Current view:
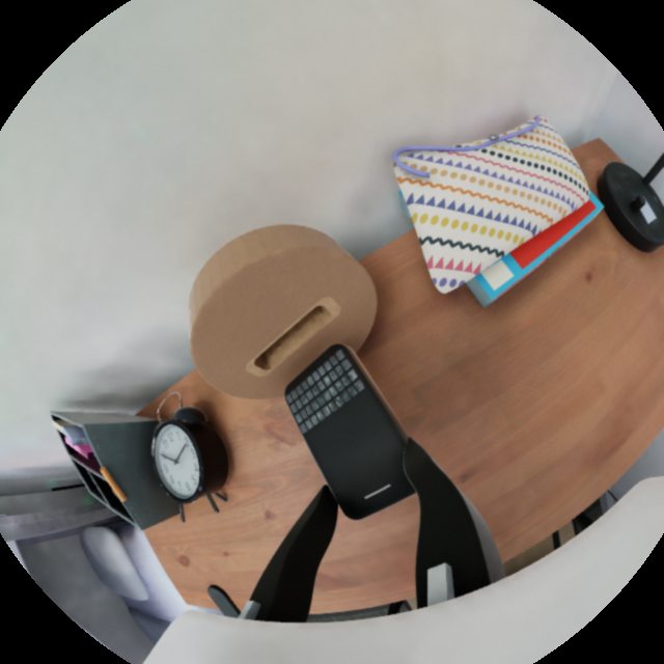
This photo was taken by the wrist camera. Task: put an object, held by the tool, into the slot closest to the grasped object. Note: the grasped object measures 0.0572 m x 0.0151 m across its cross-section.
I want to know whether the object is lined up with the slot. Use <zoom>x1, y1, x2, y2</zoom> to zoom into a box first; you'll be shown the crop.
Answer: <zoom>110, 240, 440, 570</zoom>
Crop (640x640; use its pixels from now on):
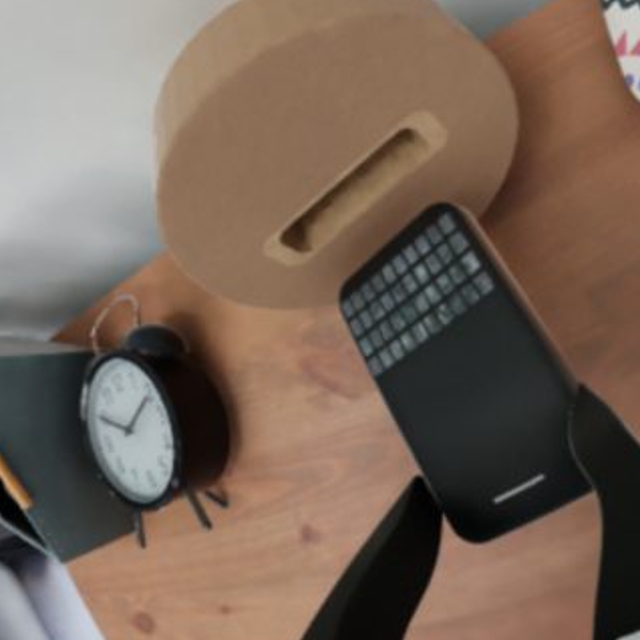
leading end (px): (393, 246)
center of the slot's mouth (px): (353, 194)
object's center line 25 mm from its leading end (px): (426, 307)
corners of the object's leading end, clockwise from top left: (335, 285), (434, 196), (453, 204), (358, 287)
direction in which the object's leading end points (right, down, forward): [-0.46, -0.73, 0.51]
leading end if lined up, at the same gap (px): (365, 219)
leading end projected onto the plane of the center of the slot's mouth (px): (380, 222)
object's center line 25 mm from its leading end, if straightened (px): (424, 303)
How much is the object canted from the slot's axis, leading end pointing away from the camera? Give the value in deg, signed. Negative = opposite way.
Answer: -8
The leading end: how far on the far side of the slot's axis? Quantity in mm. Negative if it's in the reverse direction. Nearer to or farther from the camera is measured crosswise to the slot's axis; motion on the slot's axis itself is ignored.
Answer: 19.9
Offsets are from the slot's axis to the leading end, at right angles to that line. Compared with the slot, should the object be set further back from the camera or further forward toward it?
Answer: Further forward
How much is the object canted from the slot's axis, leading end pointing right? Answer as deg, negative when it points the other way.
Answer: 0
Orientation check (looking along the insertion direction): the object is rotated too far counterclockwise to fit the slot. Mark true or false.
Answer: True
